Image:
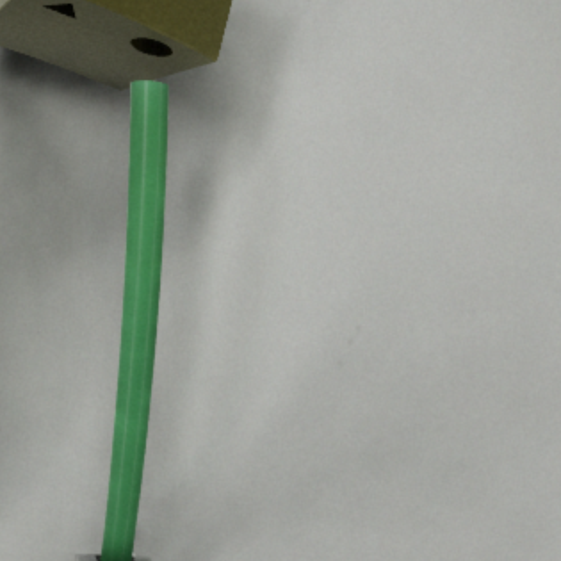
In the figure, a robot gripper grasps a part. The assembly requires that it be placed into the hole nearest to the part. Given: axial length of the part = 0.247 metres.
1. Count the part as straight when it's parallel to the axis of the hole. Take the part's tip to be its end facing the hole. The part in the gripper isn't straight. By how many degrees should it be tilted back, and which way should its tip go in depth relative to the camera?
7°, tip away from the camera

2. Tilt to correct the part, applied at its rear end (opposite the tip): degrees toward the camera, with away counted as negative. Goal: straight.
7°

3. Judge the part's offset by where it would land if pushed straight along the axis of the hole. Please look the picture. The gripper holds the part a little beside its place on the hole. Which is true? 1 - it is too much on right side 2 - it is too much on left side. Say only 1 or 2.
1

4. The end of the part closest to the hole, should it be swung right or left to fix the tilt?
It should be swung right.

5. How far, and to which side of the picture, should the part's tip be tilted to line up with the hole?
13° to the right
